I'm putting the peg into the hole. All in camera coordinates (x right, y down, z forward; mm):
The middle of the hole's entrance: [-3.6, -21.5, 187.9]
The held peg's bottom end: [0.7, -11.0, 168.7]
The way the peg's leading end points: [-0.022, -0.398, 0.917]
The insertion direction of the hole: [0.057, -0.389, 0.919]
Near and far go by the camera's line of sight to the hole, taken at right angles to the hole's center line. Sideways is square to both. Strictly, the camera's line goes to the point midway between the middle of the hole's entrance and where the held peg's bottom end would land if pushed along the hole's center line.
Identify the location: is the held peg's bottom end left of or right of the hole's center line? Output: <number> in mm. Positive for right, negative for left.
5.9
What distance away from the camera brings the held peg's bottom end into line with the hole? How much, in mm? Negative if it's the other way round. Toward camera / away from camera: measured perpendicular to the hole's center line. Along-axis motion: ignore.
-1.0
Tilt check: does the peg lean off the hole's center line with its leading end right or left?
Left
